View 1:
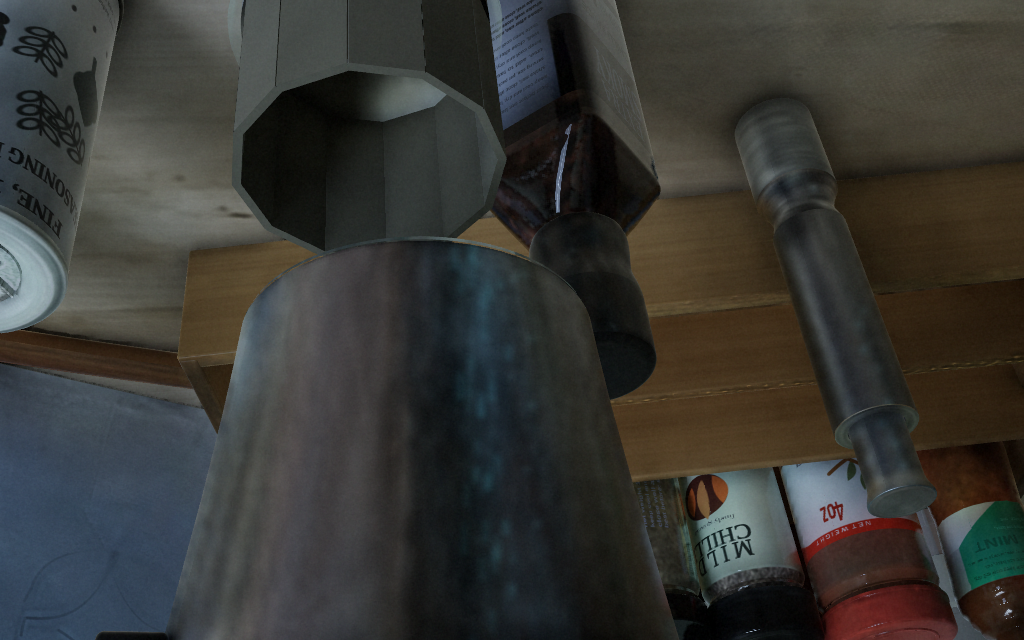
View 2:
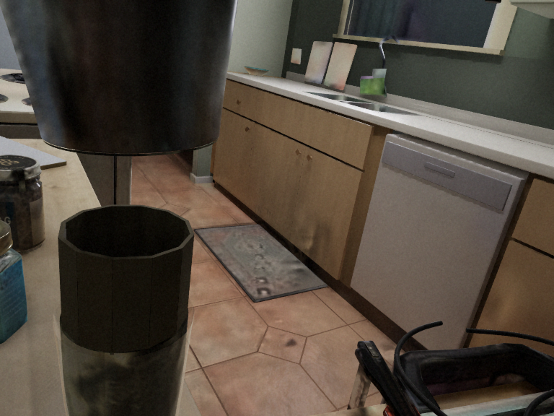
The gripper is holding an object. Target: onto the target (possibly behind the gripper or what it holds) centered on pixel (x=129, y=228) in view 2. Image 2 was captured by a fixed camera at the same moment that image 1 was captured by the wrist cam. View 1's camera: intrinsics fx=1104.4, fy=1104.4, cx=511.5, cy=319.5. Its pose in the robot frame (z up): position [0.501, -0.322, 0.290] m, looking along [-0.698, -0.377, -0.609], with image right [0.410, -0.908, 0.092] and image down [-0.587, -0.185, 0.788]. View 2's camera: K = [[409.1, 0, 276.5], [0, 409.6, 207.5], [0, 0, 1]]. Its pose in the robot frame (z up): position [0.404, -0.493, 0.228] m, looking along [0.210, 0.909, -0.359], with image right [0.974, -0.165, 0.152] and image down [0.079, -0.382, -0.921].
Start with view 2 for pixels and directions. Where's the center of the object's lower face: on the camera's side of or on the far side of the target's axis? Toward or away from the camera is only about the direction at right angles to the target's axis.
camera's side

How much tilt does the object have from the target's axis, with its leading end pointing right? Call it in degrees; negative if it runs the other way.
5

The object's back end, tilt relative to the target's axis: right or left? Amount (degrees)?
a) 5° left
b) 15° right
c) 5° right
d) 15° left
a

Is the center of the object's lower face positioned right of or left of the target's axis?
right
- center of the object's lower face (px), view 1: [418, 342]
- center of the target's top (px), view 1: [369, 171]
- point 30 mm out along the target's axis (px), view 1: [372, 323]
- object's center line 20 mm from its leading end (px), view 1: [419, 474]
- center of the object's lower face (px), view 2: [135, 135]
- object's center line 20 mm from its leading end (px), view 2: [130, 63]
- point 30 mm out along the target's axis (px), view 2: [131, 140]
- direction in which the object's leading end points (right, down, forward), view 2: [-0.06, 0.93, 0.37]
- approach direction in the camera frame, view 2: [-0.15, 0.92, 0.36]
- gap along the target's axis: 33.2 mm
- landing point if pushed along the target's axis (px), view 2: [132, 236]
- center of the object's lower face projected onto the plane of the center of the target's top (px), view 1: [409, 172]

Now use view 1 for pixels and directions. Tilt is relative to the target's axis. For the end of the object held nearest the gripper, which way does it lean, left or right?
left

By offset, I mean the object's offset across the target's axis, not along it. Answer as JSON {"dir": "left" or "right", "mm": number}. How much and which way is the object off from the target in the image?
{"dir": "right", "mm": 6.2}

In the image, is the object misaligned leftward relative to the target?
No
